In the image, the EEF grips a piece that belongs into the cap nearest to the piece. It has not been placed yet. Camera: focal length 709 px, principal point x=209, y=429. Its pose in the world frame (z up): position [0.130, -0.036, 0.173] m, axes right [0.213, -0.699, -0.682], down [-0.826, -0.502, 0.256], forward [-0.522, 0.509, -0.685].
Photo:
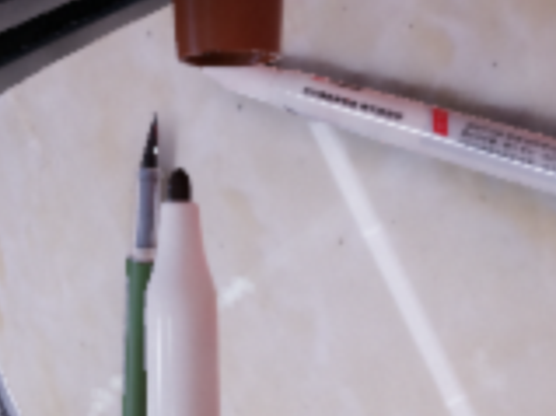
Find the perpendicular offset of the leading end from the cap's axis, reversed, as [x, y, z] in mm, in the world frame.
[0.8, -2.5, -5.1]
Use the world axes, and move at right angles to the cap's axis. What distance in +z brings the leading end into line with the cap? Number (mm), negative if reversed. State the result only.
-5.1
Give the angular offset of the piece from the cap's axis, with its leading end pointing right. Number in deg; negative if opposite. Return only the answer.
1
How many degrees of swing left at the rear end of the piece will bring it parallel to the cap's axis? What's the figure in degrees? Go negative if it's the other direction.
-1
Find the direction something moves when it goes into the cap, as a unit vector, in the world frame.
[0.95, 0.32, 0.00]
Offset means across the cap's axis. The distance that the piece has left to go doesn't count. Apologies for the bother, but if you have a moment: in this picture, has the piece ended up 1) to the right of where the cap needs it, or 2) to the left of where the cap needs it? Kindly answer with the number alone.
2
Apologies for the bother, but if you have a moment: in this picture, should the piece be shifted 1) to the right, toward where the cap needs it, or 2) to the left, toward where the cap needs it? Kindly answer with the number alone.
1
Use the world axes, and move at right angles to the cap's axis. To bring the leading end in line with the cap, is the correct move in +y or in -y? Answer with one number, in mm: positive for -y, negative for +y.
2.5
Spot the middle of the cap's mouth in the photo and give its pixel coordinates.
x=228, y=59
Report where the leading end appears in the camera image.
x=179, y=167
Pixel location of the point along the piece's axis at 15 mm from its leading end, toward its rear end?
x=182, y=311
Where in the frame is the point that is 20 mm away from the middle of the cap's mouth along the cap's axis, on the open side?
x=231, y=259
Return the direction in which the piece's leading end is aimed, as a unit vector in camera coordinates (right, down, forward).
[-0.01, -0.95, -0.30]
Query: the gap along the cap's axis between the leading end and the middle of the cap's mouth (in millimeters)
10.3
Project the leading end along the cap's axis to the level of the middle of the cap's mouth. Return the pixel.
x=175, y=58
